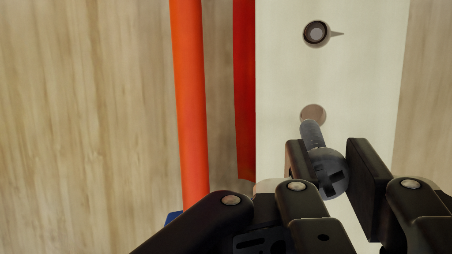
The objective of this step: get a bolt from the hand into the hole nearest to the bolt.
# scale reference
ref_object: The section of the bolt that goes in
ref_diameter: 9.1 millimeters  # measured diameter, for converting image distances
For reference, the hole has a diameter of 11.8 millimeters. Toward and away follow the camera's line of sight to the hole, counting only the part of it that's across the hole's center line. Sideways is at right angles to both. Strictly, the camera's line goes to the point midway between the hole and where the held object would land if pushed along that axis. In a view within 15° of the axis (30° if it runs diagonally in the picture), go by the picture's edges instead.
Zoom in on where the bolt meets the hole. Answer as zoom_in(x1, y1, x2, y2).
zoom_in(260, 70, 360, 170)
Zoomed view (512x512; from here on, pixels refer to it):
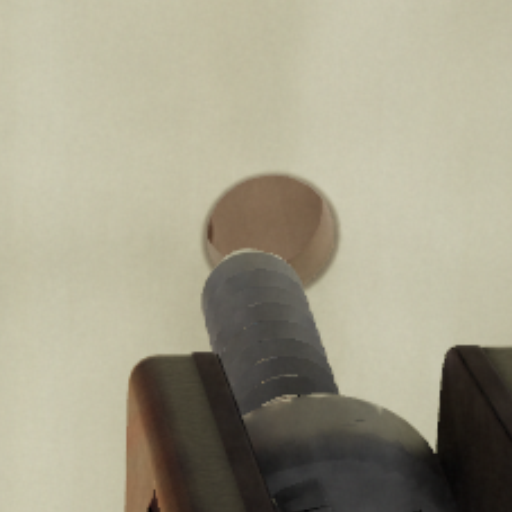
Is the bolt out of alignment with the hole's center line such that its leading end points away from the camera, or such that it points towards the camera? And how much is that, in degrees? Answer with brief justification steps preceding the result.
Leading end at (245, 277)
30 mm back along its center line: (291, 433)
If it were straight, that would be at (287, 410)
The difference has a component of 23.9 px away from the camera
At about 11.5 px/mm, that's 23.9 / 11.5 = 2.1 mm
Its back end leans asin(2.1 / 30) = 4° that way, so its leading end points towards the camera
=> towards, 4°
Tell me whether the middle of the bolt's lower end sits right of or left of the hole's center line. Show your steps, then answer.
Leading end at (245, 277), hole at (270, 237)
Gap along the axis ≈ 13.1 mm
Pushed straight in, it lands at (230, 229)
Its miss has a component of 35.3 px left
Scale that way ≈ 10.55 px/mm
Offset = 35.3 / 10.55 = 3.3 mm
=> left
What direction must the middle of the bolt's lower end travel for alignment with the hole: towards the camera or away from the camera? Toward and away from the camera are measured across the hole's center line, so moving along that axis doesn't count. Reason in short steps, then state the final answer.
Leading end at (245, 277), hole at (270, 237)
Gap along the axis ≈ 13.1 mm
Pushed straight in, it lands at (230, 229)
Its miss has a component of 20.2 px towards the camera
Scale that way ≈ 9.72 px/mm
Offset = 20.2 / 9.72 = 2.1 mm
=> away
